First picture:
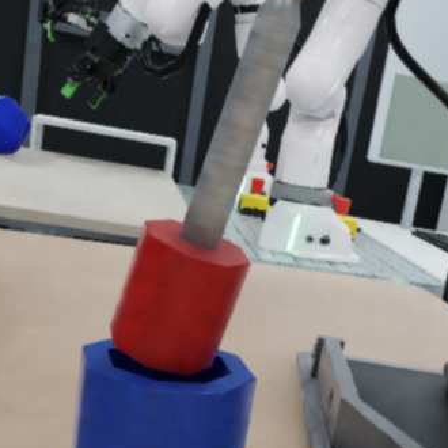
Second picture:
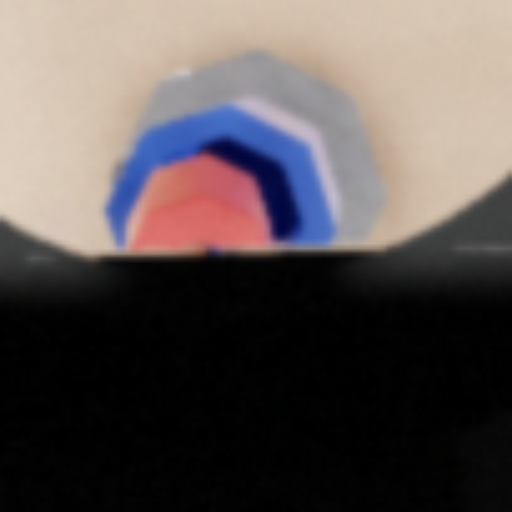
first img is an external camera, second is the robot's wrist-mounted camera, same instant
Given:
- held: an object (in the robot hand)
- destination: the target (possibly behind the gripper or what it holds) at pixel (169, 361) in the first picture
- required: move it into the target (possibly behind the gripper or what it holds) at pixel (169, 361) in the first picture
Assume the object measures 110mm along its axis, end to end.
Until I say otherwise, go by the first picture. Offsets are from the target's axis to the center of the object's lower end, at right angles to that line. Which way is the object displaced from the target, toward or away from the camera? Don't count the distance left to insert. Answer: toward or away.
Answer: toward
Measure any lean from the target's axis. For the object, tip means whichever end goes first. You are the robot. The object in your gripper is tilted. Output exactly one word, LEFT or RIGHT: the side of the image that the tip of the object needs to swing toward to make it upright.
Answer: RIGHT
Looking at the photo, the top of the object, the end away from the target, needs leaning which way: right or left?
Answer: left
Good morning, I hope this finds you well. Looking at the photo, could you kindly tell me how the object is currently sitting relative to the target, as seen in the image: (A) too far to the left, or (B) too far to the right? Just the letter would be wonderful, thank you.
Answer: A
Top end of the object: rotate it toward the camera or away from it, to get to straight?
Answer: Away
